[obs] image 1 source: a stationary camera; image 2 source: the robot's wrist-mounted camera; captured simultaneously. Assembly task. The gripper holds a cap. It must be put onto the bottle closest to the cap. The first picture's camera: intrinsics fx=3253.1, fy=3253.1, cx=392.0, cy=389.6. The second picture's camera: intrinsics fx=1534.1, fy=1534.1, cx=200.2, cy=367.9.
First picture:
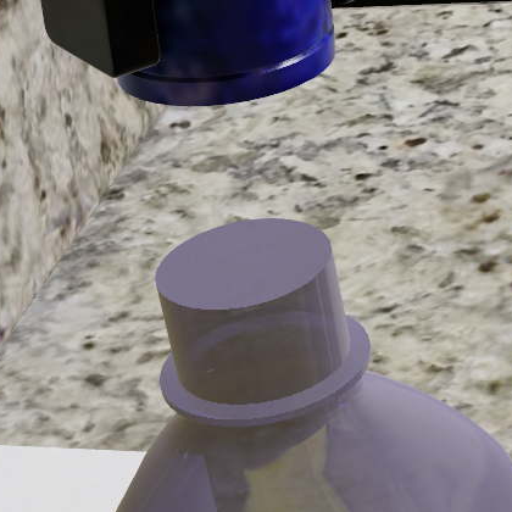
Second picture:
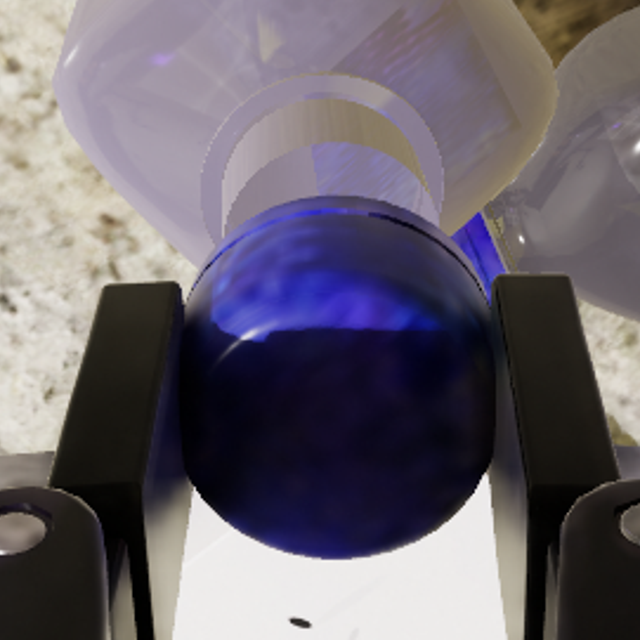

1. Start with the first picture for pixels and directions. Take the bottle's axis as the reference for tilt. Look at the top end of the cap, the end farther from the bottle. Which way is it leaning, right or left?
Right

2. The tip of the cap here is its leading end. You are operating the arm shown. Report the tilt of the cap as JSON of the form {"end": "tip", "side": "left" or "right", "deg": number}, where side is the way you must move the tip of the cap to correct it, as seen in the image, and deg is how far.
{"end": "tip", "side": "right", "deg": 4}

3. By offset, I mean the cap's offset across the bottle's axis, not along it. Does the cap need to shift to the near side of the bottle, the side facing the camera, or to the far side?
far

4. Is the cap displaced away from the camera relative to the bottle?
No

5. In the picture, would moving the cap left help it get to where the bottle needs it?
Yes

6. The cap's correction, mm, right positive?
-4 mm

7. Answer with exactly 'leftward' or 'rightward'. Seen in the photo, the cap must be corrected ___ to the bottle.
leftward

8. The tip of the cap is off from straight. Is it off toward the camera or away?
toward
